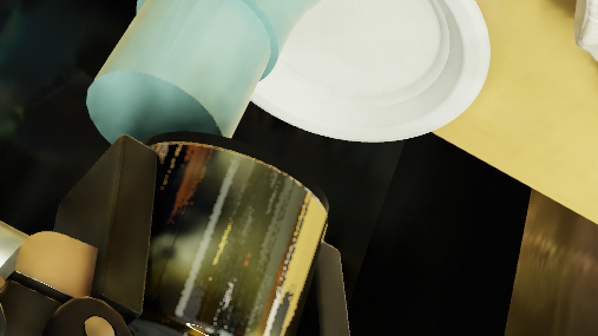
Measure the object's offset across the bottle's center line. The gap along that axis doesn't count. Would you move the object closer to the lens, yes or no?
No

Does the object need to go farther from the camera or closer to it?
Farther from the camera, by 21 mm.

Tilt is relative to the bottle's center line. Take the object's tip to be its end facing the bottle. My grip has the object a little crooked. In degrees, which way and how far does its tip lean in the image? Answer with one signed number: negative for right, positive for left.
5°

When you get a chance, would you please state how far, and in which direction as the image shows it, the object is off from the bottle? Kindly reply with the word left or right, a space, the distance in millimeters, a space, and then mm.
right 19 mm

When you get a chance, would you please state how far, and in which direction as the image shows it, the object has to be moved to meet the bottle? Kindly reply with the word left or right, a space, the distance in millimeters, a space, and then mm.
left 19 mm

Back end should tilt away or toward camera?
toward

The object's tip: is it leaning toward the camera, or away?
toward

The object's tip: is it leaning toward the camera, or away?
toward
